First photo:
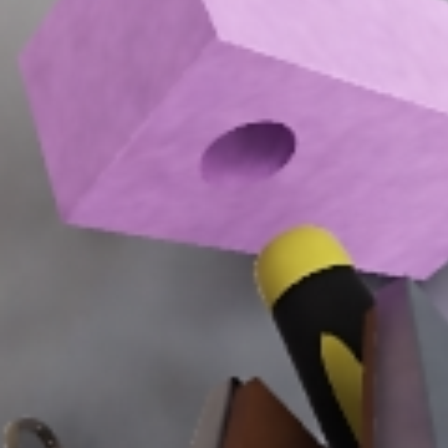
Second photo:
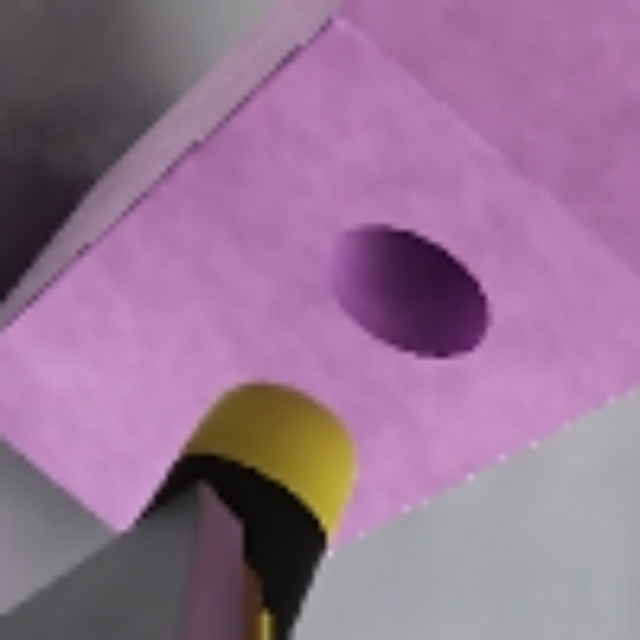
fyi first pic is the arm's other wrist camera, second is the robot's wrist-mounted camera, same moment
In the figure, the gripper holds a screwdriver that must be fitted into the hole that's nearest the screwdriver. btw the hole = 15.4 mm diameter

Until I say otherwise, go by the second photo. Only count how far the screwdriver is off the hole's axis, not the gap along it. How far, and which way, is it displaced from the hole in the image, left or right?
2.9 mm left

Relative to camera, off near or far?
Far

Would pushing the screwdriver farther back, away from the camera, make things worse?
Yes

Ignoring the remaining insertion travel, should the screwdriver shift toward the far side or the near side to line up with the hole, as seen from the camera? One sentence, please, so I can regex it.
It should shift toward the near side.

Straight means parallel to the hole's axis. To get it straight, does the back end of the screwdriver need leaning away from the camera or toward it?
Toward the camera
